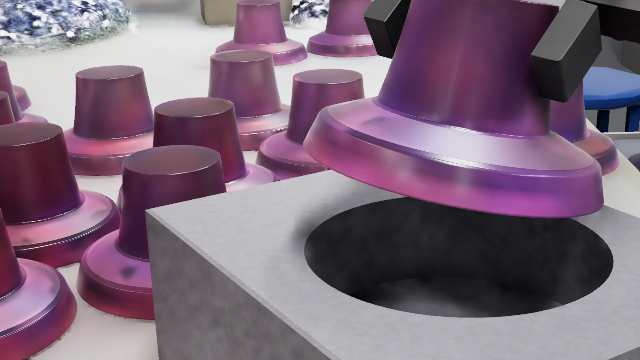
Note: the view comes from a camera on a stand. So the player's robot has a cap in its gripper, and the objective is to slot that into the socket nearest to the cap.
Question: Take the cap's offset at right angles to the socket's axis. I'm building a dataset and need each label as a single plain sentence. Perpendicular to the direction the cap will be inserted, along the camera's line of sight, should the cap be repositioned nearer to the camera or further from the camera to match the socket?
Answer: It should be repositioned nearer to the camera.
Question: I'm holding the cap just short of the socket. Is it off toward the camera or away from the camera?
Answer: It's off away from the camera.
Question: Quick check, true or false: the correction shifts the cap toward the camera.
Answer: True
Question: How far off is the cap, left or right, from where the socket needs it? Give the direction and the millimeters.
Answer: 1.7 mm left
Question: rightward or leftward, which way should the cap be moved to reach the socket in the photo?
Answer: rightward
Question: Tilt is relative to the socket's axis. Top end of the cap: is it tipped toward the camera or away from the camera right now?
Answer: away
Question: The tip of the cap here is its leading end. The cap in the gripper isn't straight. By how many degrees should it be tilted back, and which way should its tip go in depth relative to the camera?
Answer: 6°, tip away from the camera
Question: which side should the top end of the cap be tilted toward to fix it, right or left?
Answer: left
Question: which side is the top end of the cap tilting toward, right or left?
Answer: right
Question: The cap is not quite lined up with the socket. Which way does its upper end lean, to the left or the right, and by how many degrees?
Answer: To the right, 10°
